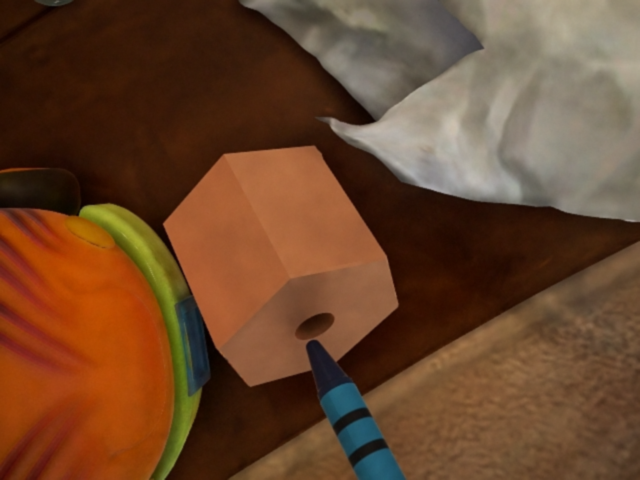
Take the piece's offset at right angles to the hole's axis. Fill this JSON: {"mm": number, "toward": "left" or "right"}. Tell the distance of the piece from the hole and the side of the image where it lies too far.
{"mm": 2, "toward": "left"}
